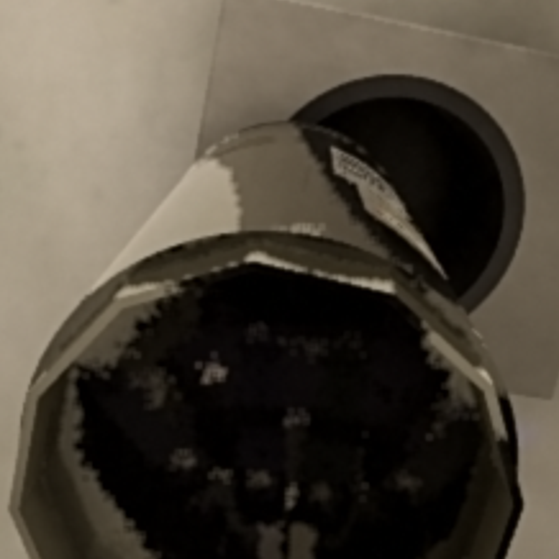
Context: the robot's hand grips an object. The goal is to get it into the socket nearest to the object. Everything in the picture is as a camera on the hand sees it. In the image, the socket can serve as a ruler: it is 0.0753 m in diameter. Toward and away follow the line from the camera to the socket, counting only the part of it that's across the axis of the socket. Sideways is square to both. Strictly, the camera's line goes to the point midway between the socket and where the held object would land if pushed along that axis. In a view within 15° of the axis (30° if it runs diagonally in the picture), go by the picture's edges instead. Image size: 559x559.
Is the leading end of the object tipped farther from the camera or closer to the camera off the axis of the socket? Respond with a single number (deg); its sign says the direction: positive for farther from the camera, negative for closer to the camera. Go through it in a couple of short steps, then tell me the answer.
Leading end at [286, 240]
50 mm back along its center line: [281, 297]
If it were straight, that would be at [302, 299]
The difference has a component of 11.7 px closer to the camera
At about 3.89 px/mm, that's 11.7 / 3.89 = 3.0 mm
Its tail end leans asin(3.0 / 50) = 3° that way, so its leading end points farther from the camera
=> 3

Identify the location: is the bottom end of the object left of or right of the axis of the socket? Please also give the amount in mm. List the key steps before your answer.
Leading end at [286, 240], socket at [388, 216]
Gap along the axis ≈ 6.6 mm
Pushed straight in, it lands at [284, 234]
Its miss has a component of 99.8 px left
Scale that way ≈ 3.17 px/mm
Offset = 99.8 / 3.17 = 31.5 mm
=> 31.5 mm left

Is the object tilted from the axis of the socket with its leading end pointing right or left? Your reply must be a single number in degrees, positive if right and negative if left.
5
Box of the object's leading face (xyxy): [167, 121, 406, 351]
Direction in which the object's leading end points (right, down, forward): [0.03, -0.24, 0.97]
